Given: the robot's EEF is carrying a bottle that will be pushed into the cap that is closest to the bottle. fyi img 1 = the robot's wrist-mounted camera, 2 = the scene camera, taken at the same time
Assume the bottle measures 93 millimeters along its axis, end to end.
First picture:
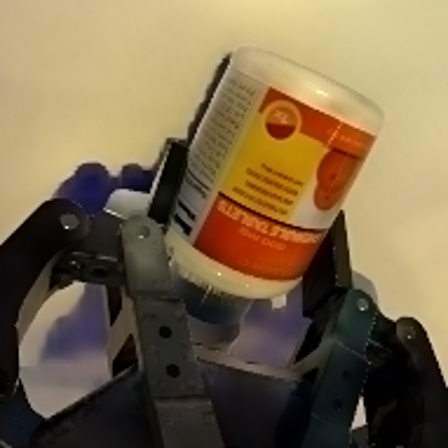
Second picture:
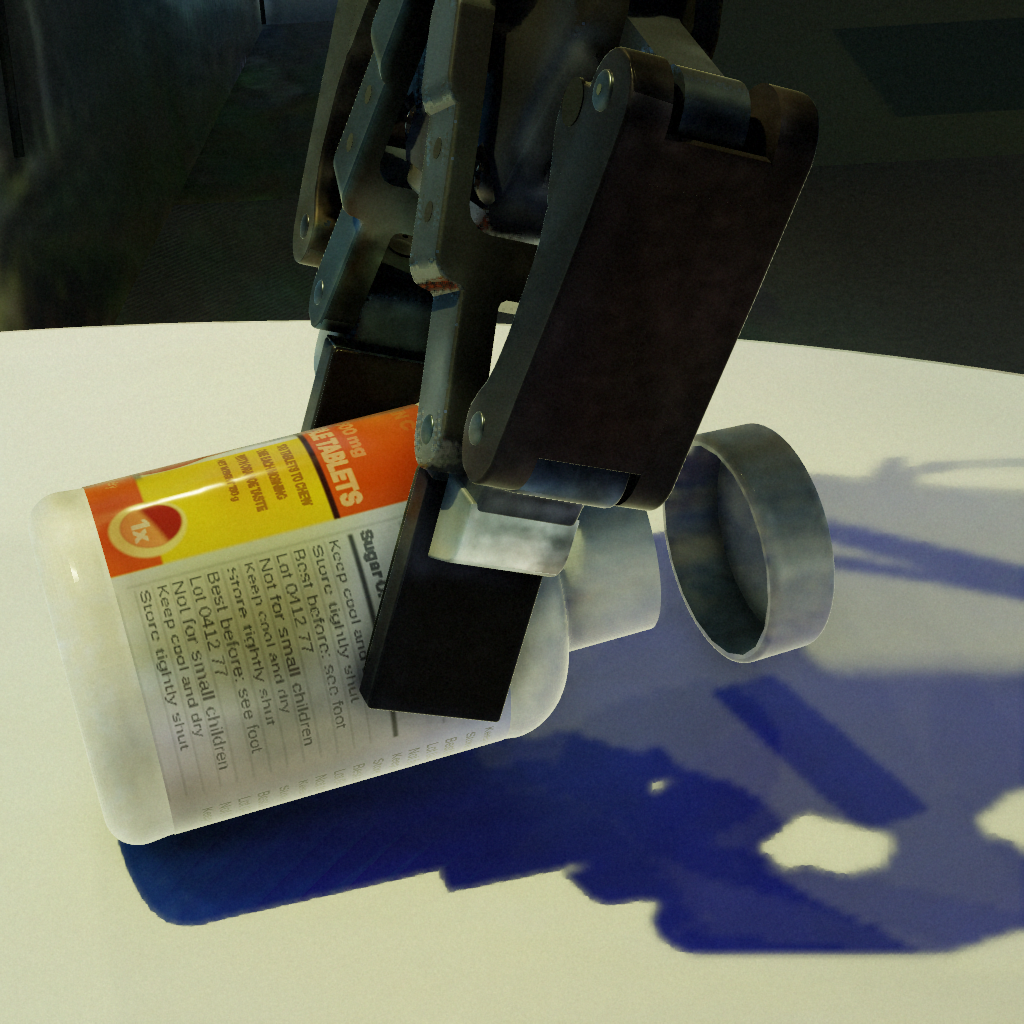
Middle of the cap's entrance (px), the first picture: (196, 314)
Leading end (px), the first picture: (204, 295)
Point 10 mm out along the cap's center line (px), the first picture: (203, 297)
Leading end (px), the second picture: (621, 527)
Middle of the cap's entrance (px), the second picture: (714, 550)
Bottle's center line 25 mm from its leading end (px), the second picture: (478, 566)
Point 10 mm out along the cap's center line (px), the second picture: (662, 563)
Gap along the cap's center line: 18.1 mm
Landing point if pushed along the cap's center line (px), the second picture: (718, 503)
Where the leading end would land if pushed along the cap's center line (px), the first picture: (191, 327)
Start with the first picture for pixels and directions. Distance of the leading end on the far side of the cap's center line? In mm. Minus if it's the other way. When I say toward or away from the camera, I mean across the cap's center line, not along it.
-9.7
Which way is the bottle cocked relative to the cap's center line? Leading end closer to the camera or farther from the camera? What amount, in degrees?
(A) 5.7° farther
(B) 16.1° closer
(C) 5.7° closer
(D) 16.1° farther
C
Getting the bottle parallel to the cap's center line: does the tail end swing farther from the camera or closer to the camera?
Closer
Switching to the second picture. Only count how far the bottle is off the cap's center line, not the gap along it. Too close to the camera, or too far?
Too close.
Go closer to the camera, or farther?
Farther.
